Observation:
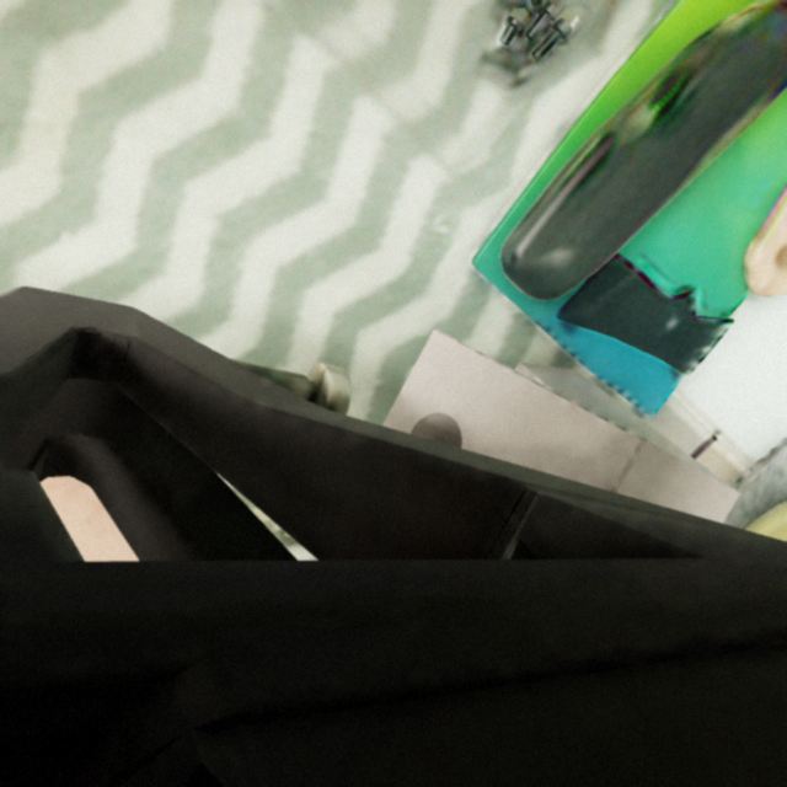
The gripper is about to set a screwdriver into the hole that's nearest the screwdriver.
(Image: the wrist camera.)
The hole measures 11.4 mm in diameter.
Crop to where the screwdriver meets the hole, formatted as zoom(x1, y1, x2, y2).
zoom(260, 290, 520, 550)
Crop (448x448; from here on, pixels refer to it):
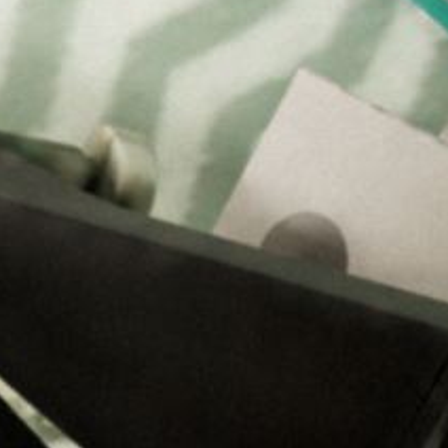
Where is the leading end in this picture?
(136, 192)
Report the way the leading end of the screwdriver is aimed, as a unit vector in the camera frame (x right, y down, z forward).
[0.84, 0.18, 0.51]
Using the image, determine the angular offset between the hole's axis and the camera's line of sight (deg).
36 deg
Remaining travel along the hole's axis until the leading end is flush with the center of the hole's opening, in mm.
24.5 mm
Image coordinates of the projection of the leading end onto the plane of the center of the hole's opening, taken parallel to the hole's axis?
(298, 250)
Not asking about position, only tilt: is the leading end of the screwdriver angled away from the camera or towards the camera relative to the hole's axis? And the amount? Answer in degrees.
towards, 19 deg
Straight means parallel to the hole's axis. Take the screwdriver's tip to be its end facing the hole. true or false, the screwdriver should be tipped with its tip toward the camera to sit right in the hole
false
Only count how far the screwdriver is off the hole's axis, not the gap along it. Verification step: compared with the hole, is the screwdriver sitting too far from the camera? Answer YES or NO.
YES
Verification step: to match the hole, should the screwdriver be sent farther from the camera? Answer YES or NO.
NO
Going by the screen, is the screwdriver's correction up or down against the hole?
The correction is down on the screen.
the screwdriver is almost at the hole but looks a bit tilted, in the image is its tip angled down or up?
its tip is angled up.
